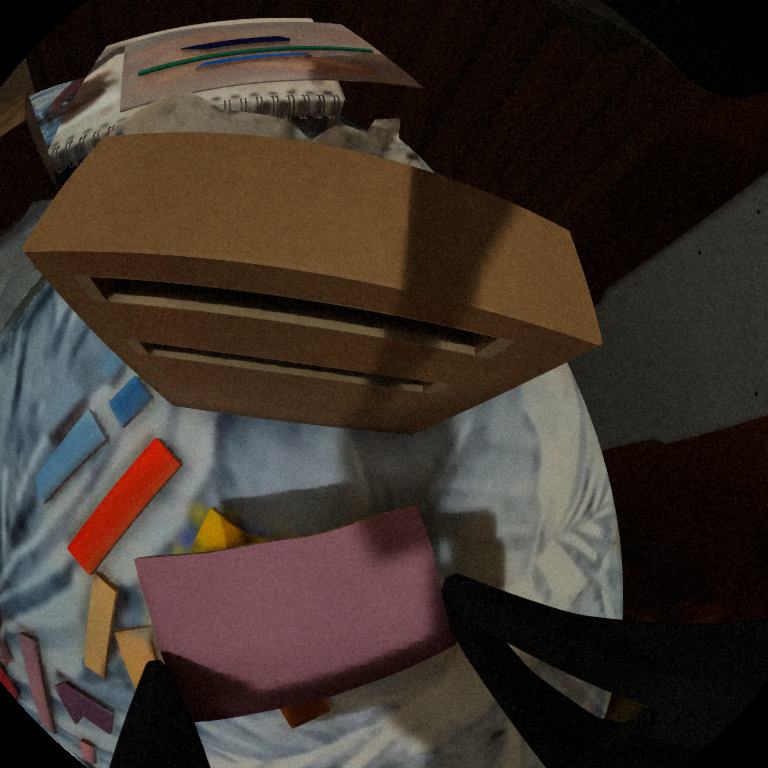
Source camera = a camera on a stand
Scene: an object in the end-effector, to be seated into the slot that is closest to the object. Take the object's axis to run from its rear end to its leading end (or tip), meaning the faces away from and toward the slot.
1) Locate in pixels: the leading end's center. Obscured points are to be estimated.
(280, 537)
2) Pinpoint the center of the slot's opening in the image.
(284, 367)
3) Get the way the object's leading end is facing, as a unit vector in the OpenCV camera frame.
[-0.24, -0.93, 0.27]
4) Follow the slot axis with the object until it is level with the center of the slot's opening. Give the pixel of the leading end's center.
(296, 369)
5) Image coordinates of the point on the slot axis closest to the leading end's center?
(268, 536)
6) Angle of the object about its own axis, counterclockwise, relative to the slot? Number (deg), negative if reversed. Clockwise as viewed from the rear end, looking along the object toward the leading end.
-6.3
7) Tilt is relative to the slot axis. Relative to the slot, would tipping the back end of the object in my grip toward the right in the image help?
No
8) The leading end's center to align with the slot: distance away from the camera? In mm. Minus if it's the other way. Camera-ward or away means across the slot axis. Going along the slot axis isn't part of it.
0
